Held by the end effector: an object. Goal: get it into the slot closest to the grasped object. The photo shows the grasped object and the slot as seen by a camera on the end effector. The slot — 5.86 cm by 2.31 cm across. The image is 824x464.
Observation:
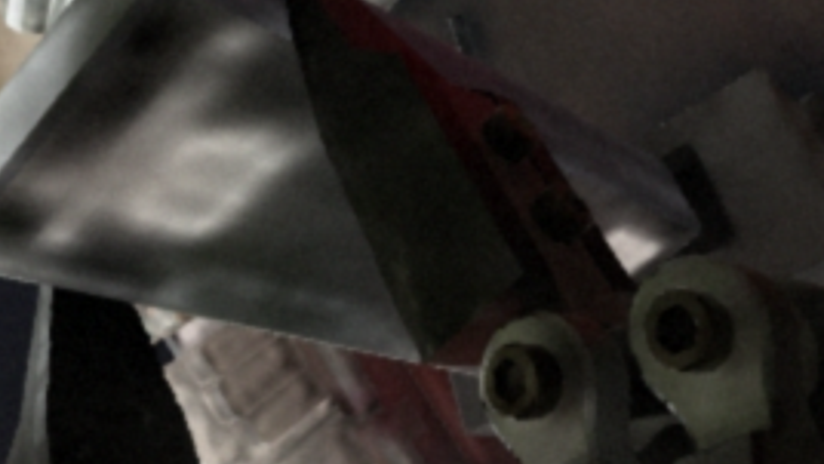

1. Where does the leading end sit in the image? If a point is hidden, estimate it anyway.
(588, 275)
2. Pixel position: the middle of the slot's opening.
(591, 256)
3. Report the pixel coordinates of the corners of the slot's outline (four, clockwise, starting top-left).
(467, 267), (690, 140), (741, 243), (497, 367)
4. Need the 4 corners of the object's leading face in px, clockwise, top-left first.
(485, 309), (667, 163), (710, 235), (511, 383)
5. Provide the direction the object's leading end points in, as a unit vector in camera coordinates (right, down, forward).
[0.68, 0.36, 0.64]
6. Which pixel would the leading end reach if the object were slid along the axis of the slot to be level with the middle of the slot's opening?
(596, 278)
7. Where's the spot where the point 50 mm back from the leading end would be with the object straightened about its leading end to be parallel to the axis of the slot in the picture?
(436, 230)
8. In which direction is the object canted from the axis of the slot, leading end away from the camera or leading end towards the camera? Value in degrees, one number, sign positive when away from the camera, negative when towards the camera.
-8
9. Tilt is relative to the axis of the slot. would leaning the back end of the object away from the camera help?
no
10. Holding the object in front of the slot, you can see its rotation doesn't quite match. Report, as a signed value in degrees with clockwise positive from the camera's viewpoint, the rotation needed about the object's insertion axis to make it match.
+7 degrees
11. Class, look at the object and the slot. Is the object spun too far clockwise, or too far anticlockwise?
anticlockwise
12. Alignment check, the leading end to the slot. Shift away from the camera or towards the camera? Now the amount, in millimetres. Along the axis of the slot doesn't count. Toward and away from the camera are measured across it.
Away, 2.4 mm
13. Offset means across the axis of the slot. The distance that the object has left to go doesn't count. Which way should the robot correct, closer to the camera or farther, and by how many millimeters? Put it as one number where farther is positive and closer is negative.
+2.4 mm
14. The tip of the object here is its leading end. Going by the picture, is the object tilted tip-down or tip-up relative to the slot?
tip-down
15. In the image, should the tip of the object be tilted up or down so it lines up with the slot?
up
